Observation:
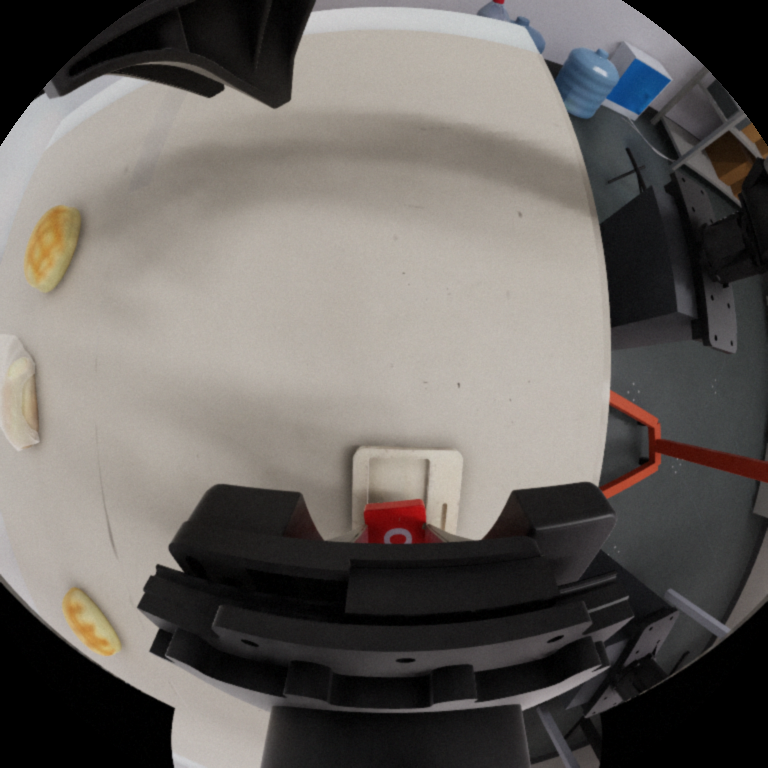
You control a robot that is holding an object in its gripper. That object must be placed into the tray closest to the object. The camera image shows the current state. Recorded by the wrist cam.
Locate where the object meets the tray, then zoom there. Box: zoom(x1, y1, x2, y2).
zoom(290, 380, 510, 600)
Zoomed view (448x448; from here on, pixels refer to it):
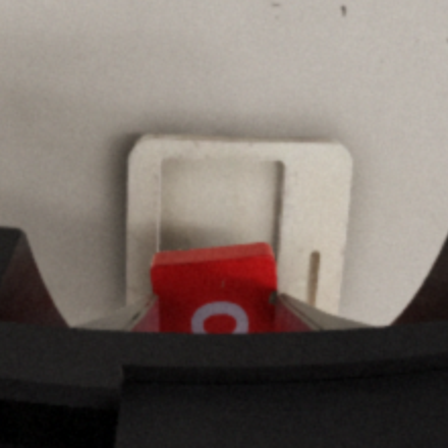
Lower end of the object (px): (217, 299)
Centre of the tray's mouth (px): (217, 275)
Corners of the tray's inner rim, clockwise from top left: (159, 156), (286, 160), (269, 376), (154, 373)
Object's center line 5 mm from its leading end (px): (217, 308)
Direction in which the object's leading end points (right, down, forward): [0.03, -0.01, 1.00]
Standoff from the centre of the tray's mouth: 10.2 mm
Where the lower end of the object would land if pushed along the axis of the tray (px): (216, 284)
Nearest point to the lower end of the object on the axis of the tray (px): (218, 291)
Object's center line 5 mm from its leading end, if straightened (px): (217, 308)
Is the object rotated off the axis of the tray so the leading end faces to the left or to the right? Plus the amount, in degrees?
Right, 0.3°
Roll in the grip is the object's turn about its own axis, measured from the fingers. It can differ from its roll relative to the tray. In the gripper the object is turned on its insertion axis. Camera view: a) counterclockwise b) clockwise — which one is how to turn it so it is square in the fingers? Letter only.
b
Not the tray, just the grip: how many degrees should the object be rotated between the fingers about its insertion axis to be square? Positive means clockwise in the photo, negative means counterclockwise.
6.3°
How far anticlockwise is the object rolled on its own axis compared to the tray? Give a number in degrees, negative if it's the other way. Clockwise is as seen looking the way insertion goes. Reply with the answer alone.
8.1
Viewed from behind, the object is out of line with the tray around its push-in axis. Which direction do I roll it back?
Clockwise
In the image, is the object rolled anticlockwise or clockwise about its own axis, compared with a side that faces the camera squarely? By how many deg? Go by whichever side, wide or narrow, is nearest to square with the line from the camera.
Anticlockwise, 4.0°
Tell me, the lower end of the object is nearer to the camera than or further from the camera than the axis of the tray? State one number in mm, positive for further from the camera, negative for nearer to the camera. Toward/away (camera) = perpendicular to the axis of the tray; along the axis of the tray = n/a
2.7
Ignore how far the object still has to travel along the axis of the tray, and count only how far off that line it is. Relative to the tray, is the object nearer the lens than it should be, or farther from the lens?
Farther
